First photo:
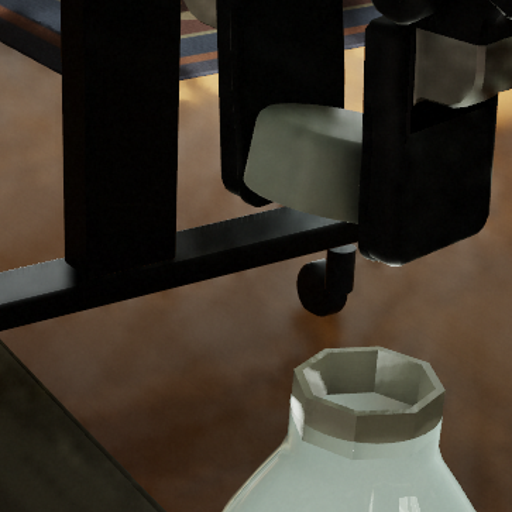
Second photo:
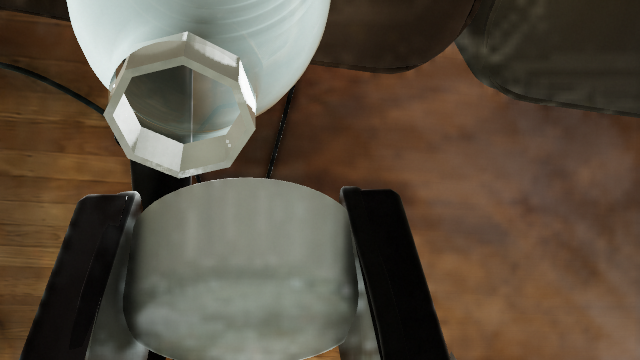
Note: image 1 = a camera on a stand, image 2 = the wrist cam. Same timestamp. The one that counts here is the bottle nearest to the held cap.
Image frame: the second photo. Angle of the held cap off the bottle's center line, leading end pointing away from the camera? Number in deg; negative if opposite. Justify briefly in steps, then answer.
Leading end at (247, 243)
10 mm back along its center line: (247, 313)
If it were straight, that would be at (247, 304)
The difference has a component of 10.8 px further from the camera
At about 5.14 px/mm, that's 10.8 / 5.14 = 2.1 mm
Its tail end leans asin(2.1 / 10) = 12° that way, so its leading end points nearer to the camera
Final answer: -12
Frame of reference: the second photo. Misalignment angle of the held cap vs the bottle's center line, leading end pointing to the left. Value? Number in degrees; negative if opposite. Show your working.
Leading end at (247, 243)
10 mm back along its center line: (247, 313)
If it were straight, that would be at (247, 304)
The difference has a component of 1.6 px to the right
At about 8.27 px/mm, that's 1.6 / 8.27 = 0.2 mm
Its tail end leans asin(0.2 / 10) = 1° that way, so its leading end points to the left
Final answer: +1
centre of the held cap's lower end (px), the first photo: (333, 198)
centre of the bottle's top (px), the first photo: (368, 379)
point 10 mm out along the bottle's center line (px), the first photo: (373, 324)
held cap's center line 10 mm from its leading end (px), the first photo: (348, 137)
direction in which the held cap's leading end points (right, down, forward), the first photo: [-0.16, 0.91, 0.39]
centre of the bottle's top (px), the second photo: (181, 122)
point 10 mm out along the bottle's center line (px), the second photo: (175, 160)
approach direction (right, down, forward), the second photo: [-0.09, -0.65, 0.75]
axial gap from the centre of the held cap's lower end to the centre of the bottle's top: 28.2 mm
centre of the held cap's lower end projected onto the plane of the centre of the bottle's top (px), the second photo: (247, 120)
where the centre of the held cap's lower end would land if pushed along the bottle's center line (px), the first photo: (321, 354)
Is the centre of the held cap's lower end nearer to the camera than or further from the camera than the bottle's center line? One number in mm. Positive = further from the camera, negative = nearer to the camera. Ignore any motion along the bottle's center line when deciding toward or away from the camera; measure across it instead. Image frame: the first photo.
+7.6
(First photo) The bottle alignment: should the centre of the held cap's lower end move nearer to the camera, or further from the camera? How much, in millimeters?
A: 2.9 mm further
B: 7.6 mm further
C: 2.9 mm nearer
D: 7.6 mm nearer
D
